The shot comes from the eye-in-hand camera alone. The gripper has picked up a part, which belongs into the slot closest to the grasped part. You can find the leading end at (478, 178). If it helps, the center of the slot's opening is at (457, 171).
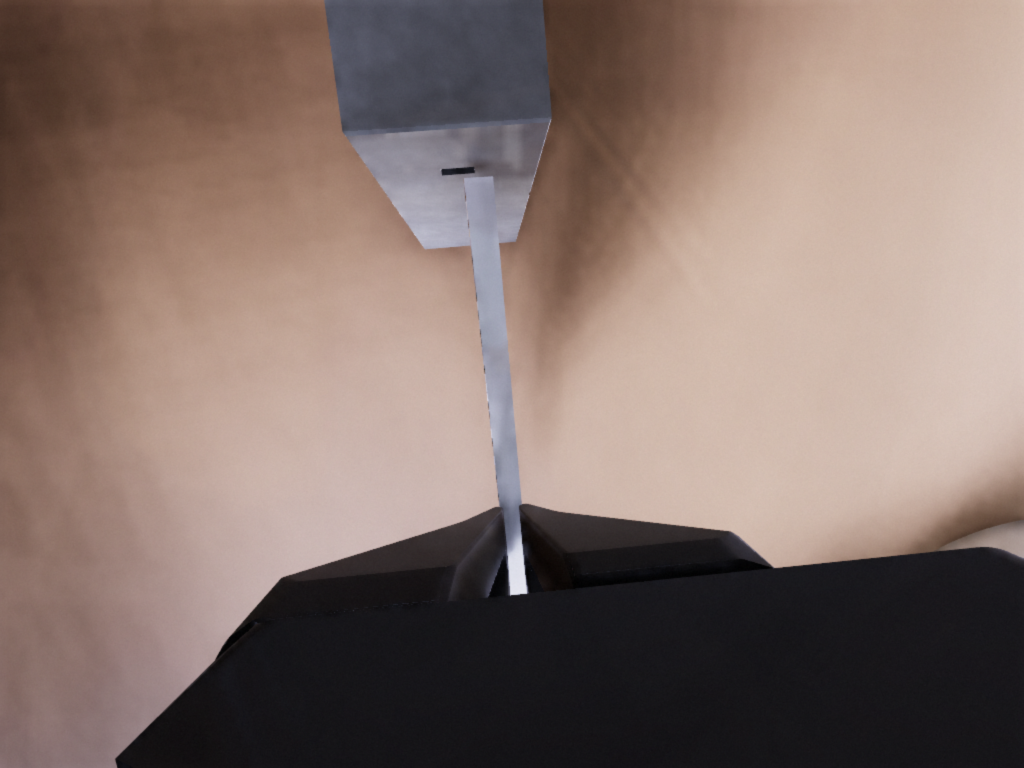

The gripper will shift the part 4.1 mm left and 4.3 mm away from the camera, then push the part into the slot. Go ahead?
Not yet. Swing the part's back end 11.9° toward the camera, pivoting on its leading end. Roll it 6.2° counterclockwise, as seen from its back end. Then make that move, and slide it straight in.
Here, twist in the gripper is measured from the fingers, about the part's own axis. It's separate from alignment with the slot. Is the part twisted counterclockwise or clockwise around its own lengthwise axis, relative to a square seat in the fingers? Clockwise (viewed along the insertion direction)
clockwise
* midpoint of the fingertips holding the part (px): (513, 527)
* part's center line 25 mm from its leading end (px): (490, 301)
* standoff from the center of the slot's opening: 3.4 mm
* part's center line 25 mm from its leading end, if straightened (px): (490, 301)
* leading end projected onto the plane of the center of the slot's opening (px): (476, 160)
